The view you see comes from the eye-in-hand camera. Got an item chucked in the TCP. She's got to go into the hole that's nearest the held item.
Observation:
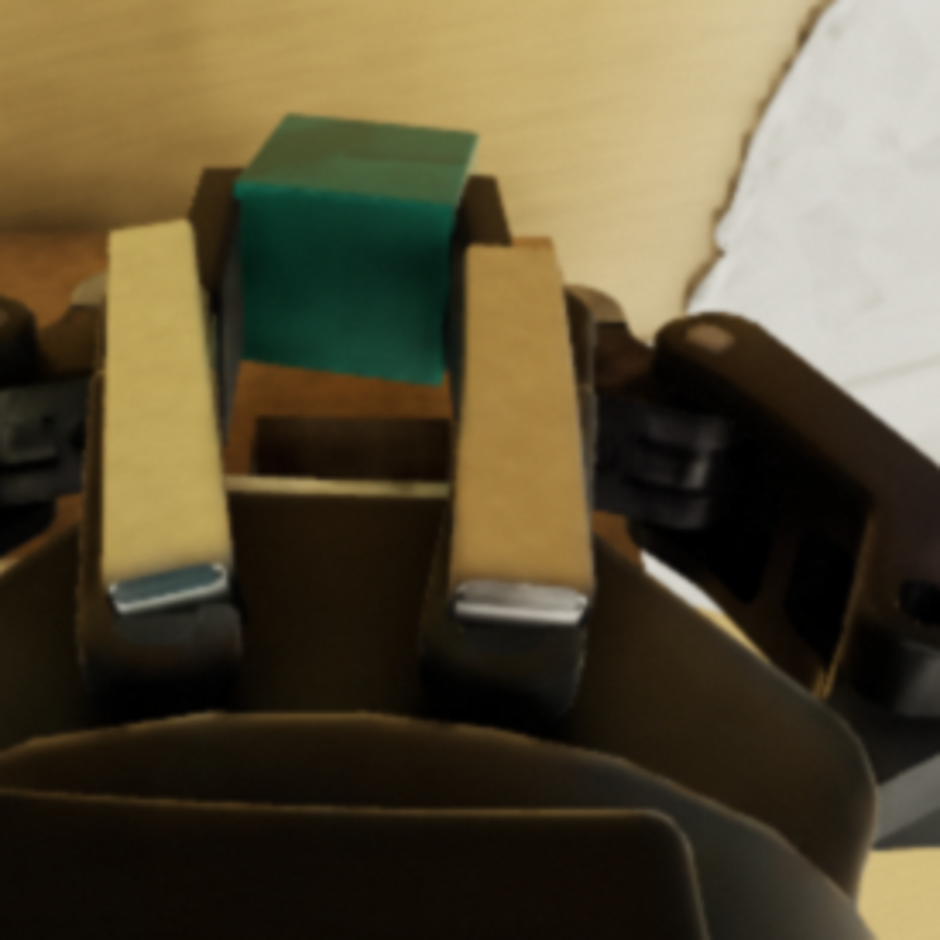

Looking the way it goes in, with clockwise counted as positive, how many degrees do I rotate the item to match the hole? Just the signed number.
-12
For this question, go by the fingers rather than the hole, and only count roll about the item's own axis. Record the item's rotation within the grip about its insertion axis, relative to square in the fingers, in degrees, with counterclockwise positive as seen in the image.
-11°
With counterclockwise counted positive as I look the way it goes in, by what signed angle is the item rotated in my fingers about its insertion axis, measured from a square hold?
-11°
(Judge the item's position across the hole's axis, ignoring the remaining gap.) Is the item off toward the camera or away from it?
away
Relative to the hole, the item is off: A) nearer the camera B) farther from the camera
B
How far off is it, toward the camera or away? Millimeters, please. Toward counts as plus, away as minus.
-12.6 mm
